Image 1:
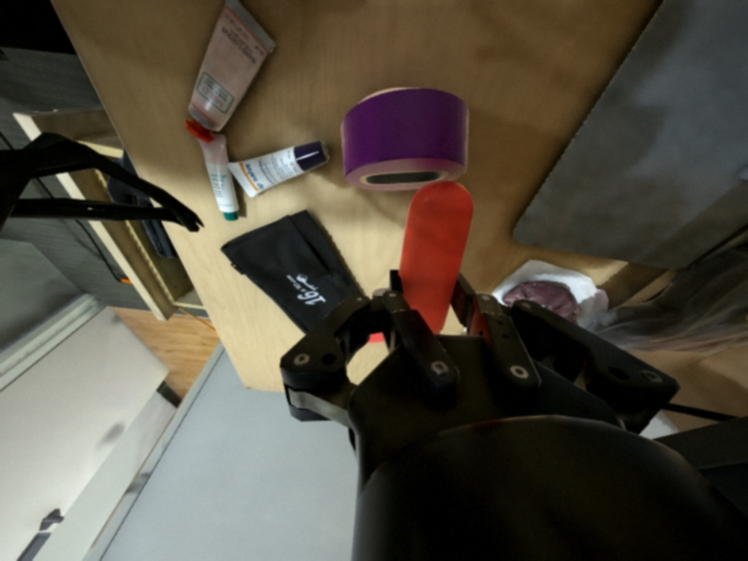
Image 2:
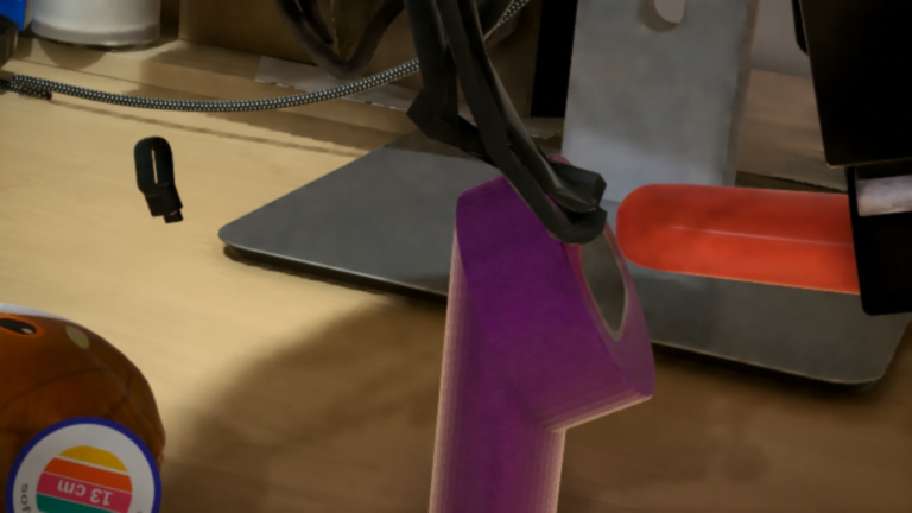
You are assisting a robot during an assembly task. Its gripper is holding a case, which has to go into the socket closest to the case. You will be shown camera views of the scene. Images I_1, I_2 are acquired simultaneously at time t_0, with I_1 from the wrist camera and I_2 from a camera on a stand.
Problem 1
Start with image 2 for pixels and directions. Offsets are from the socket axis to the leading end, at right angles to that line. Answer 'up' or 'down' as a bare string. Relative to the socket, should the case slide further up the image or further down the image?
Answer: down
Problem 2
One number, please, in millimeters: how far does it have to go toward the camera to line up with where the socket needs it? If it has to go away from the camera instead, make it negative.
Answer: +19.7 mm
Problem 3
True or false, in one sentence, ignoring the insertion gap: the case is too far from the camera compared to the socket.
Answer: True, it is too far from the camera.
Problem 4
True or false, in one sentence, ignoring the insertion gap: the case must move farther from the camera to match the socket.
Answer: False, it must not move farther from the camera.
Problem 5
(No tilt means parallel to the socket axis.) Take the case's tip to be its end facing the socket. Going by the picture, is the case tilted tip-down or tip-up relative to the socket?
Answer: tip-up
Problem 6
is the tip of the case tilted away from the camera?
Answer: no
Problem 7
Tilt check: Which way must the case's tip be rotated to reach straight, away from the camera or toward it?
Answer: The tip must be rotated 3.4° away from the camera.
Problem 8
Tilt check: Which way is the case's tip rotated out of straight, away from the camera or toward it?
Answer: The tip is rotated 3.4° toward the camera.
